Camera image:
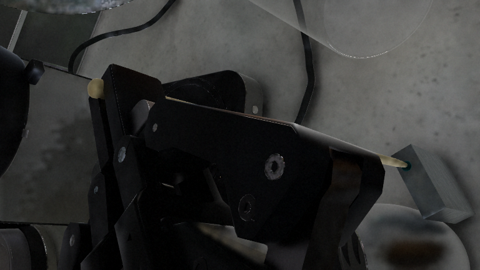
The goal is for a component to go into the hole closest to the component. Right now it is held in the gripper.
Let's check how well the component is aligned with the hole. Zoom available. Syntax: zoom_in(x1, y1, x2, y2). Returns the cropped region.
zoom_in(350, 110, 450, 210)
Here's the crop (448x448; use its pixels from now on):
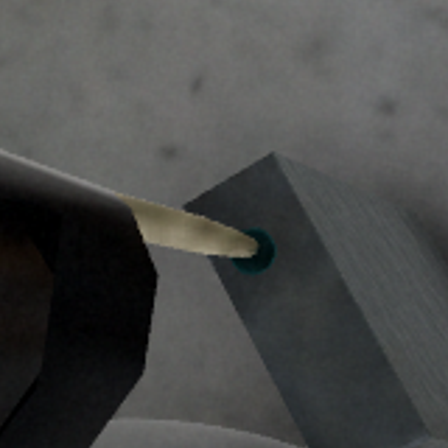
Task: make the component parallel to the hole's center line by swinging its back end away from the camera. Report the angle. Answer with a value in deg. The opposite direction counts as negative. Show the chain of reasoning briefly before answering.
Leading end at (252, 247)
20 mm back along its center line: (182, 230)
If it were straight, that would be at (195, 228)
The difference has a component of 11.3 px away from the camera
At about 6.75 px/mm, that's 11.3 / 6.75 = 1.7 mm
Its back end leans asin(1.7 / 20) = 5° that way, so its leading end points towards the camera
Answer: -5
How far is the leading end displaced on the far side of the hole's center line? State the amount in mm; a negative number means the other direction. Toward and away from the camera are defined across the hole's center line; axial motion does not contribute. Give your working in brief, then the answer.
Leading end at (252, 247), hole at (252, 251)
Gap along the axis ≈ 0.7 mm
Pushed straight in, it lands at (254, 248)
Its miss has a component of 0.5 px towards the camera
Scale that way ≈ 6.59 px/mm
Offset = 0.5 / 6.59 = 0.1 mm
Answer: -0.1
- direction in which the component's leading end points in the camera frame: [0.73, 0.16, 0.67]
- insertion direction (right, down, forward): [0.66, 0.18, 0.73]
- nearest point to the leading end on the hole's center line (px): (250, 251)
